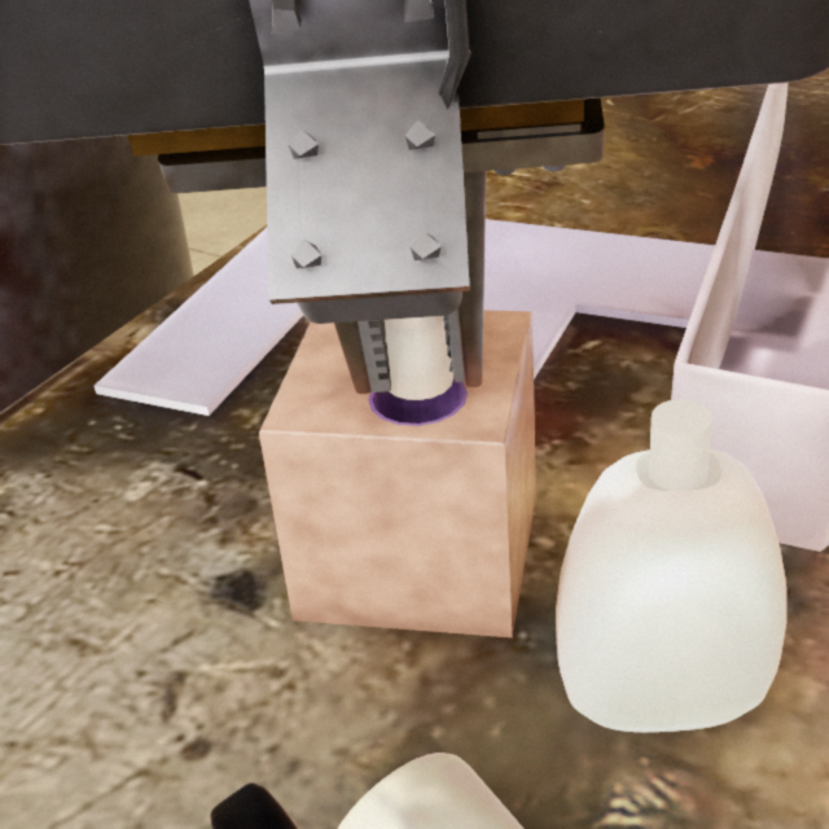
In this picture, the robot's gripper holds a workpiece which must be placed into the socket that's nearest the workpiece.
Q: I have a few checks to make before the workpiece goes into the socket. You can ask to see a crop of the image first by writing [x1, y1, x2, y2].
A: [350, 300, 530, 480]
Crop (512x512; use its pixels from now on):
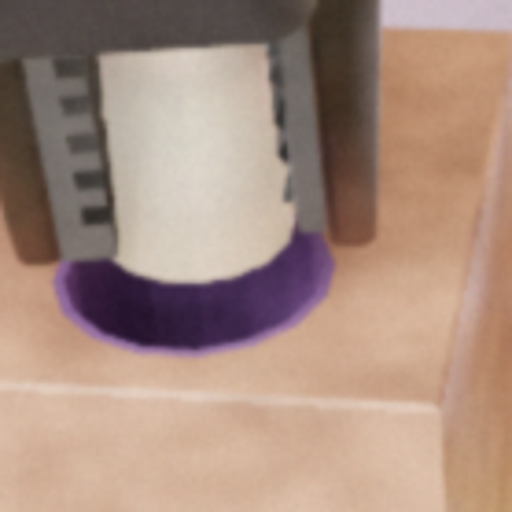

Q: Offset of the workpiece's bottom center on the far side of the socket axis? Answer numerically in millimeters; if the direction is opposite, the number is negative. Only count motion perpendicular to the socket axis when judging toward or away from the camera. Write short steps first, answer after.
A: Bottom at (197,228), socket at (193,273)
Gap along the axis ≈ 5.2 mm
Pushed straight in, it lands at (202,286)
Its miss has a component of 14.4 px to the near side
Scale that way ≈ 7.69 px/mm
Offset = 14.4 / 7.69 = 1.9 mm
Final answer: -1.9

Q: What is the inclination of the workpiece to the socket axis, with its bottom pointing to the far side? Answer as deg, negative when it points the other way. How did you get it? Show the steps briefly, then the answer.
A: Bottom at (197,228)
10 mm back along its center line: (187,113)
If it were straight, that would be at (187,114)
The difference has a component of 0.9 px to the far side
At about 7.45 px/mm, that's 0.9 / 7.45 = 0.1 mm
Its upper end leans asin(0.1 / 10) = 1° that way, so its bottom points to the near side
Final answer: -1
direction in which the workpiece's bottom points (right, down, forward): [0.08, 0.82, 0.57]
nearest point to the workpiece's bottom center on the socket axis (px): (188,215)
